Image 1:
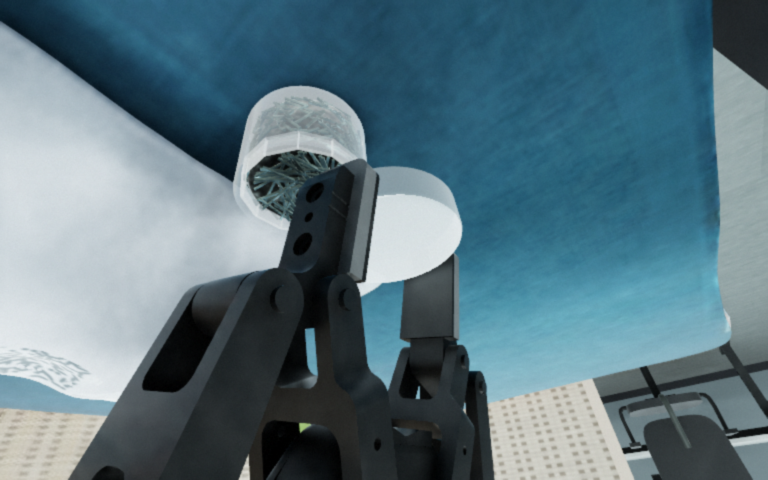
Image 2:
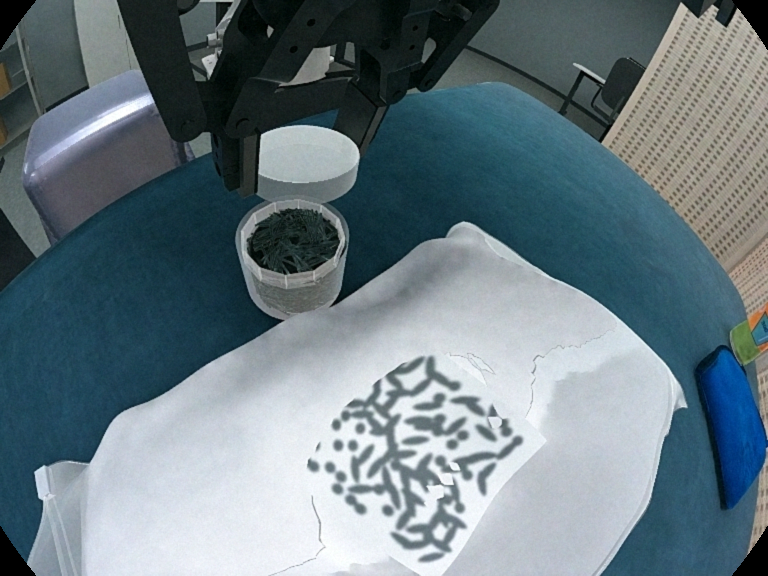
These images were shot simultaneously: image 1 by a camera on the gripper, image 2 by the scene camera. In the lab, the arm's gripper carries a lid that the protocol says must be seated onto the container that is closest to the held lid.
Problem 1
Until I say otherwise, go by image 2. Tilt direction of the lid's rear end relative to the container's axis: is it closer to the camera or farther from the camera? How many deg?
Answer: Farther, 1.5 degrees
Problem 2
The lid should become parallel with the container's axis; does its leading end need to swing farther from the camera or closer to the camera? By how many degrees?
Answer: Farther, 1.5 degrees
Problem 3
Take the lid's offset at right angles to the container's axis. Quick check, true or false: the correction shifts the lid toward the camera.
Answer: True
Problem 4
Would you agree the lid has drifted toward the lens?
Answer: No
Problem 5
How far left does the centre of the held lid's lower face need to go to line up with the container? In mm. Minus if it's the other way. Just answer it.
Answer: +4
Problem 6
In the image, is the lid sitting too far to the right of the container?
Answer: Yes
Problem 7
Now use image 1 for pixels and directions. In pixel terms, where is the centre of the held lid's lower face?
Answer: (384, 220)
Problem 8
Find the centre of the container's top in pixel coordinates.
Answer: (304, 195)
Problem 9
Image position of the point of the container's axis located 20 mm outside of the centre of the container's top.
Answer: (301, 236)
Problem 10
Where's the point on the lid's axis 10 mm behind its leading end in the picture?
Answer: (387, 241)
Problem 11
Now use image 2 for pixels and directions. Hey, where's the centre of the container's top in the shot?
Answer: (292, 233)
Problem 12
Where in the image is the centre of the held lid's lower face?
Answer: (301, 170)
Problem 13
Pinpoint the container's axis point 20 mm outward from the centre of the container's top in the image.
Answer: (291, 199)
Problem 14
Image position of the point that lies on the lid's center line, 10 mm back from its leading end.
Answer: (302, 153)
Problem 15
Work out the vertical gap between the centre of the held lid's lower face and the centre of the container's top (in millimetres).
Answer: 13 mm
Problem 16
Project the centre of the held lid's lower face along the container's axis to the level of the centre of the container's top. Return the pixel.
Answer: (301, 190)
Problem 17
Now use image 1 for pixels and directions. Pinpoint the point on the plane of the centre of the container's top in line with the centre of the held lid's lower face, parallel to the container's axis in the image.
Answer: (381, 195)
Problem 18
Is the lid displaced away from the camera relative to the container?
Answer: Yes
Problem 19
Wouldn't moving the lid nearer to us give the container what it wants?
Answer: Yes
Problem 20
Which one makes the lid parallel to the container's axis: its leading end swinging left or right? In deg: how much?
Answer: Right, 1.5 degrees
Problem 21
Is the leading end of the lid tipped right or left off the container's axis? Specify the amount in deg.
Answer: Left, 1.5 degrees
